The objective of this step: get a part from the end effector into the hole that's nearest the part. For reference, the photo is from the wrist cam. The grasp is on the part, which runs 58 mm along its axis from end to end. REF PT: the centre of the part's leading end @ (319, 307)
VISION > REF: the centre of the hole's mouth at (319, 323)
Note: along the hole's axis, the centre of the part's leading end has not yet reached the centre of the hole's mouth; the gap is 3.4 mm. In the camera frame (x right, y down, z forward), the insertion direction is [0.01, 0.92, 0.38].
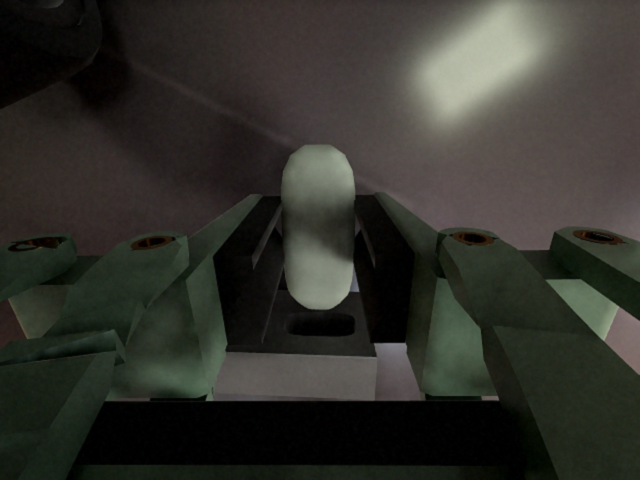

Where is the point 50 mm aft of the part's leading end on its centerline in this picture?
(317, 170)
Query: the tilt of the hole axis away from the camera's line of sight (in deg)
51.6 degrees
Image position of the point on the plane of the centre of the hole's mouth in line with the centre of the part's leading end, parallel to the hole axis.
(319, 314)
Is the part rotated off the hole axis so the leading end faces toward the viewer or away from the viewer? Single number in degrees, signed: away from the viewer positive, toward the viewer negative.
-6.1
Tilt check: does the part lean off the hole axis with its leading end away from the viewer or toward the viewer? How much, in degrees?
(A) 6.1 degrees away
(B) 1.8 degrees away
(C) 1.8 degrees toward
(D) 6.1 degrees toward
D
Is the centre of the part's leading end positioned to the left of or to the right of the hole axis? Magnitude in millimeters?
Left, 0.1 mm
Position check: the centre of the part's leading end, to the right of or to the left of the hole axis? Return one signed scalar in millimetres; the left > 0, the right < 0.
+0.1
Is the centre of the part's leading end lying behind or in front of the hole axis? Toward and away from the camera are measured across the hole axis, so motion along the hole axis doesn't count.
Behind
